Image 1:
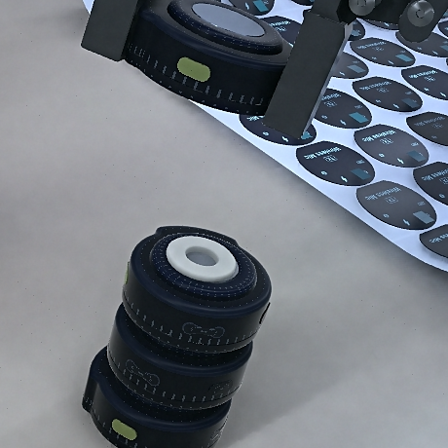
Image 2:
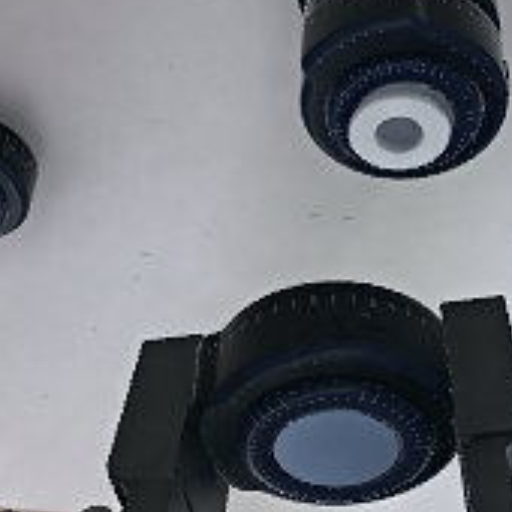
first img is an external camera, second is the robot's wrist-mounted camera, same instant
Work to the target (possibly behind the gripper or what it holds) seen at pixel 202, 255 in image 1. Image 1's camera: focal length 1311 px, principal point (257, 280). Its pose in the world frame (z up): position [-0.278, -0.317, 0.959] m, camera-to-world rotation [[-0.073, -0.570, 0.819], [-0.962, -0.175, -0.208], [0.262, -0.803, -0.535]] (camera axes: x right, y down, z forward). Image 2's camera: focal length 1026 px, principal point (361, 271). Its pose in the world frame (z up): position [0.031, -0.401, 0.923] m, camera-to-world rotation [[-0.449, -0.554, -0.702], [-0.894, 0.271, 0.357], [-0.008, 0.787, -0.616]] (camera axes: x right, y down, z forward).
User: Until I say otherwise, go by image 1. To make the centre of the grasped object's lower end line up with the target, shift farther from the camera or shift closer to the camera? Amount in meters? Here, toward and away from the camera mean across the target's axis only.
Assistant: closer, 0.0004 m

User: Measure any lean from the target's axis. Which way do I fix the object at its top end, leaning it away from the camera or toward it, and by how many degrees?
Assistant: Toward the camera, 7°

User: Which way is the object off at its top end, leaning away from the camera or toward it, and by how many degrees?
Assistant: Away from the camera, 7°

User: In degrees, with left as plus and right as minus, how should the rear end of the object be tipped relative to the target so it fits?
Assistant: +4°

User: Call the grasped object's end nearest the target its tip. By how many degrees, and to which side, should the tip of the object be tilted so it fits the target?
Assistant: 4° to the right

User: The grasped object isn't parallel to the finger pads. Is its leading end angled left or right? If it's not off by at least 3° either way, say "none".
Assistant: none
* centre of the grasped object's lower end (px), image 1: (202, 78)
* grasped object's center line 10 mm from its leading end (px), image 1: (219, 28)
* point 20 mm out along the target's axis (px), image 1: (227, 170)
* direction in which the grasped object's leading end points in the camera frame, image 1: [-0.34, 0.84, 0.42]
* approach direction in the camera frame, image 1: [-0.26, 0.80, 0.54]
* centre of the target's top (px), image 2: (399, 135)
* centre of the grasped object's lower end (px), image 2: (328, 367)
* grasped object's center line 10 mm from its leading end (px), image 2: (328, 435)
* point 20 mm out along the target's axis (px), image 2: (401, 247)
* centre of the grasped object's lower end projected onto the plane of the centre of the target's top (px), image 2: (335, 147)
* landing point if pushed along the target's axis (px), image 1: (158, 241)

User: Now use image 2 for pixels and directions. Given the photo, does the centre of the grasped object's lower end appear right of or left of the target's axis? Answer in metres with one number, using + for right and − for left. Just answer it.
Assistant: -0.0089

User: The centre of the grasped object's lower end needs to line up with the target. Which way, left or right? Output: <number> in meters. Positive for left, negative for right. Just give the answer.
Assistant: -0.0089

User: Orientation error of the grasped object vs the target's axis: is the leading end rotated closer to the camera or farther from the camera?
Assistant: farther
